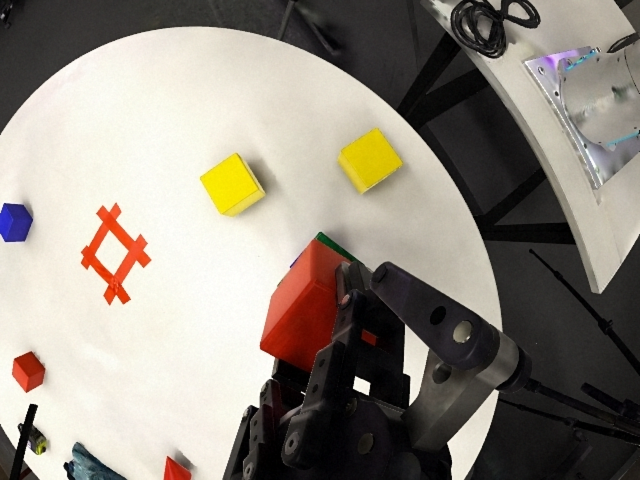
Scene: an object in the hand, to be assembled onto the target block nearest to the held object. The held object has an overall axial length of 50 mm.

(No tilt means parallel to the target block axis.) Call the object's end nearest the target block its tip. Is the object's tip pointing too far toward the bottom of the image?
No

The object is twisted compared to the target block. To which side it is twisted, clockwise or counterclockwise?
Counterclockwise

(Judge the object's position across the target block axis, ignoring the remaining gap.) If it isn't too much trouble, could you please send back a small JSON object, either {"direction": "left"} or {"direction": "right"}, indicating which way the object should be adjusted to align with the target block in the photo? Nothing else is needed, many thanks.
{"direction": "right"}

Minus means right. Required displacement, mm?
-2.0 mm

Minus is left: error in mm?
-2.0 mm
